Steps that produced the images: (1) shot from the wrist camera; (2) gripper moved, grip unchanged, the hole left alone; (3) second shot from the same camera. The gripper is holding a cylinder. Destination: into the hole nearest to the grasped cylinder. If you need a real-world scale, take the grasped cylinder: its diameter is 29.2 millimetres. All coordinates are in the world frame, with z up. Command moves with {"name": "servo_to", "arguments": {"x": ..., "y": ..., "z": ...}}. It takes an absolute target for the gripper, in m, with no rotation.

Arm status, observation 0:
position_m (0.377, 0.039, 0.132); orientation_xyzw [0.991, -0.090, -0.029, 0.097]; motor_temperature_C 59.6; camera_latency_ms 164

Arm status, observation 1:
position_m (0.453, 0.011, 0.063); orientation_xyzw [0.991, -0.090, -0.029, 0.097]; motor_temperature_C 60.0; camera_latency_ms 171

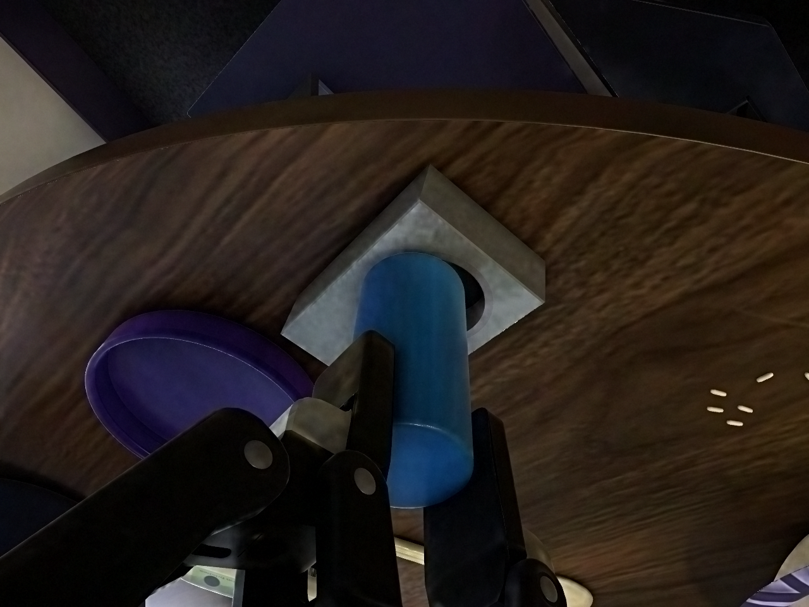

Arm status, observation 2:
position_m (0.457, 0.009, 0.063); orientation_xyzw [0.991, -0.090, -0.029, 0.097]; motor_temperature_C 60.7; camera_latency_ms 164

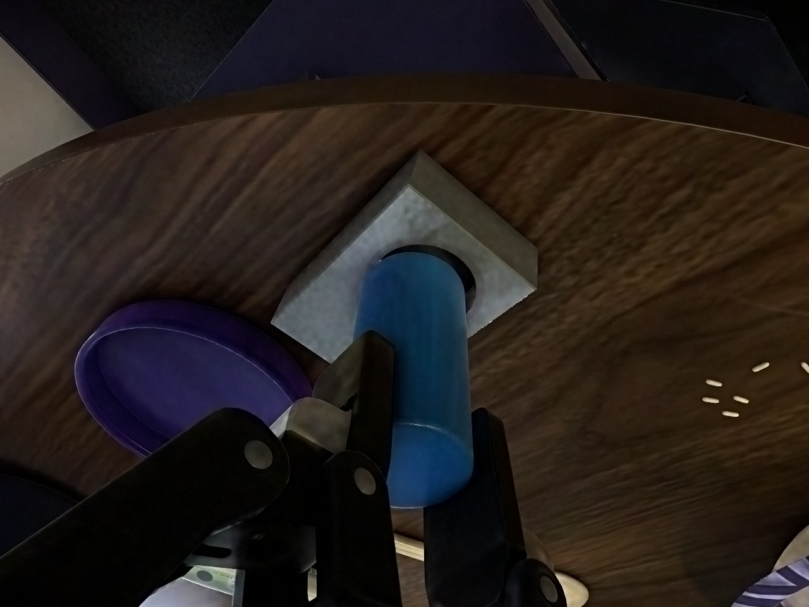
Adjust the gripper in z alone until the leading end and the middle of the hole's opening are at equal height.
{"name": "servo_to", "arguments": {"x": 0.457, "y": 0.009, "z": 0.059}}
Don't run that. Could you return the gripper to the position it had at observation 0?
{"name": "servo_to", "arguments": {"x": 0.377, "y": 0.039, "z": 0.132}}
